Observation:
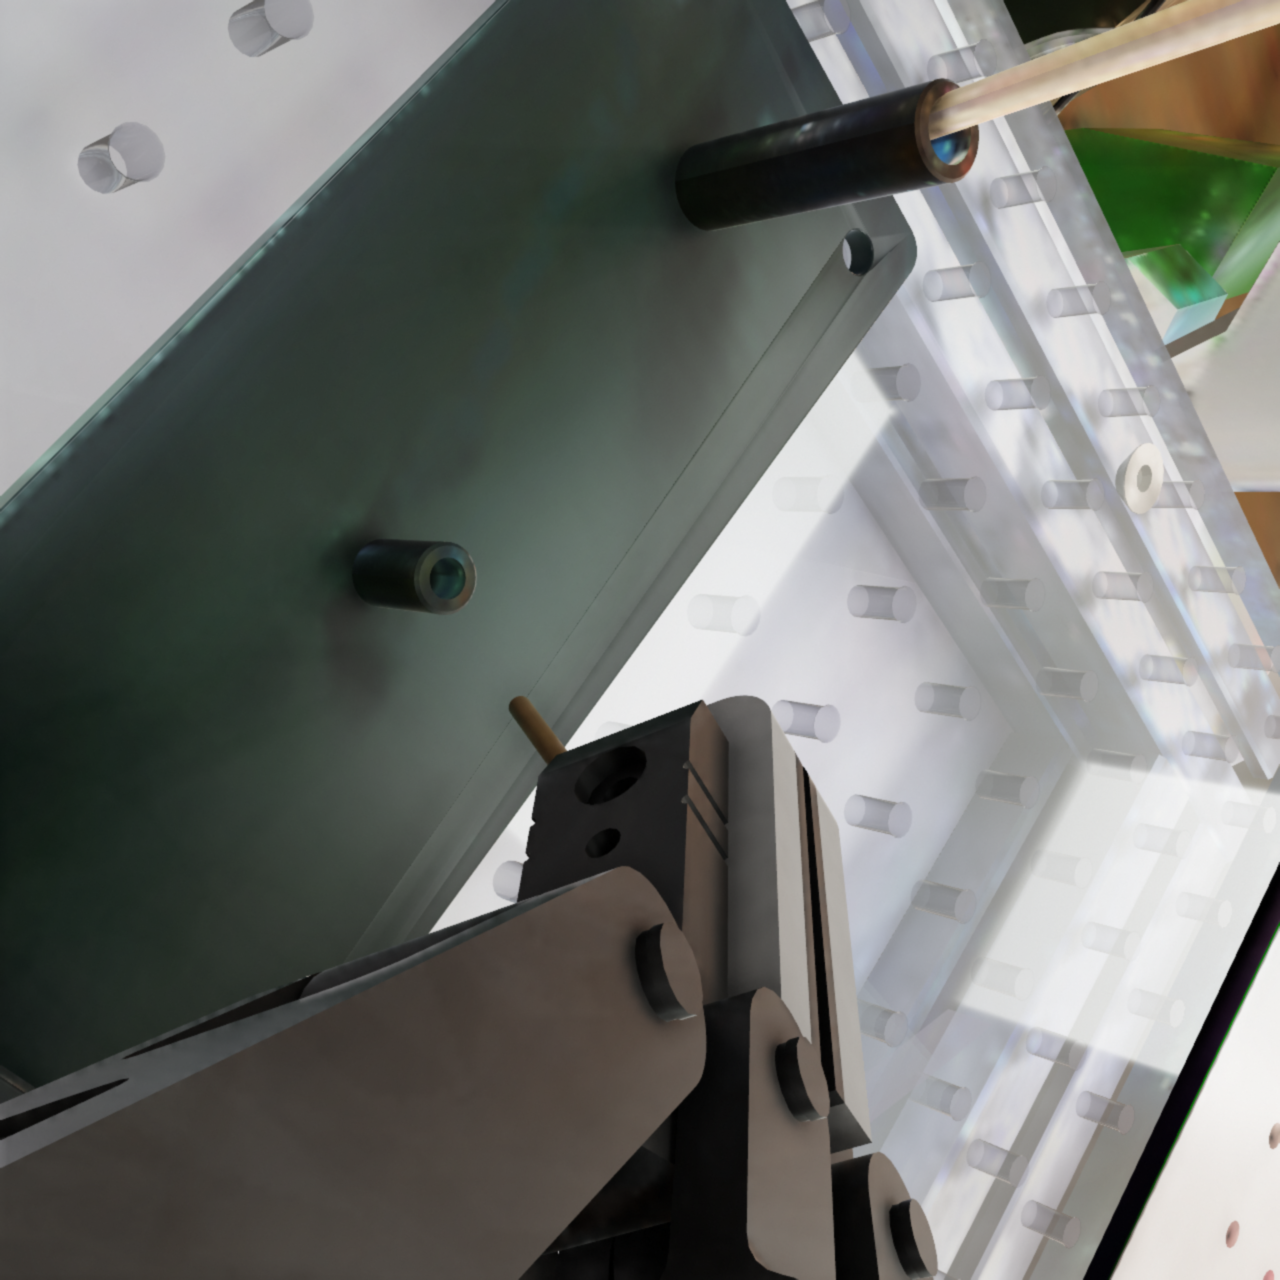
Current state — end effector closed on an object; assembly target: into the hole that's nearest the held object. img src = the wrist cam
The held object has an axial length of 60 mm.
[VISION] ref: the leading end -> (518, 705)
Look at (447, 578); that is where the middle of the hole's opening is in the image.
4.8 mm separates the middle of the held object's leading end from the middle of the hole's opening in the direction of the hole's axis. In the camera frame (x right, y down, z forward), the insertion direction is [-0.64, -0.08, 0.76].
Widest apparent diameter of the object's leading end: 23 px
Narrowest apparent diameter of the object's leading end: 20 px
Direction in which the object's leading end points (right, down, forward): [-0.36, -0.35, 0.86]
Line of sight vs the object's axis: 29.0 deg
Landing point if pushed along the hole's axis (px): (494, 700)

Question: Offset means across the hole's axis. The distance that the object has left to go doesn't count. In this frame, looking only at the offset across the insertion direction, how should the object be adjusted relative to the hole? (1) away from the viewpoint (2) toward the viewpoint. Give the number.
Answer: 2

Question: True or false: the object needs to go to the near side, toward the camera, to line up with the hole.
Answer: True

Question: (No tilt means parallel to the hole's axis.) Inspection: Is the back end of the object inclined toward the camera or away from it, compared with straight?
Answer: The back end is inclined 14.9° toward the camera.
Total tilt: 23.4 deg
